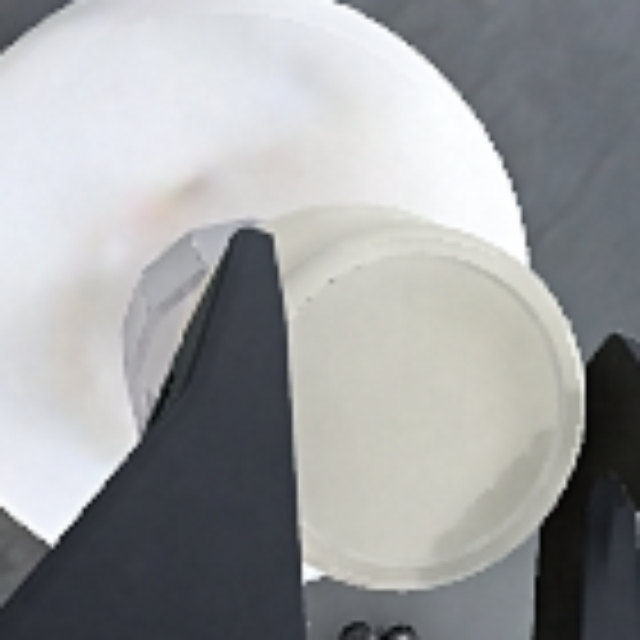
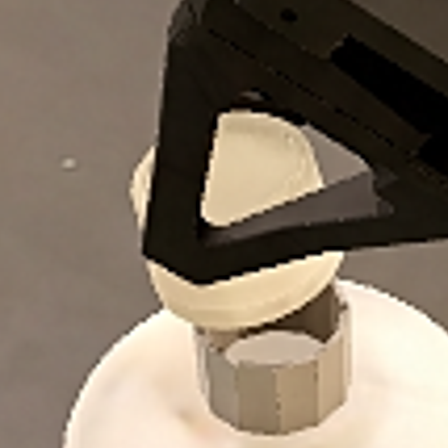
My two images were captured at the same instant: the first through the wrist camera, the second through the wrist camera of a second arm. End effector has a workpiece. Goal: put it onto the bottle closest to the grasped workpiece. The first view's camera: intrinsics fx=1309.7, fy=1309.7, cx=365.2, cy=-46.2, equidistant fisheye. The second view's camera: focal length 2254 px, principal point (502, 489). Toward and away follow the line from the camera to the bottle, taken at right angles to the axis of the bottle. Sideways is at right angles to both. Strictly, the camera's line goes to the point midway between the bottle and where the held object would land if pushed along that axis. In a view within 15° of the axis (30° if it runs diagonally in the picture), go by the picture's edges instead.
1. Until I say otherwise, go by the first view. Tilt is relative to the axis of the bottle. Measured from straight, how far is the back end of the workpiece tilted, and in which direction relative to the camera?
7°, toward the camera
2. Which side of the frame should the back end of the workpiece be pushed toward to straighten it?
Left
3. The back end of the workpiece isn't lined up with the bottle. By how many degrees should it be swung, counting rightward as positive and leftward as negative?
-7°
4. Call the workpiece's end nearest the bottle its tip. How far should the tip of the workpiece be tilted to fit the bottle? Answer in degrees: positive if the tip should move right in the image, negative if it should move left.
+7°
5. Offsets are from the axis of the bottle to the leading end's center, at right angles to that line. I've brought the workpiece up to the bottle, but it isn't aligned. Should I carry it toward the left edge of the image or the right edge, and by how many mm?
The left edge, 9.1 mm
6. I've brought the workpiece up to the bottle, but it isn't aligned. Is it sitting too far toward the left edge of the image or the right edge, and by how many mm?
The right edge, 9.1 mm
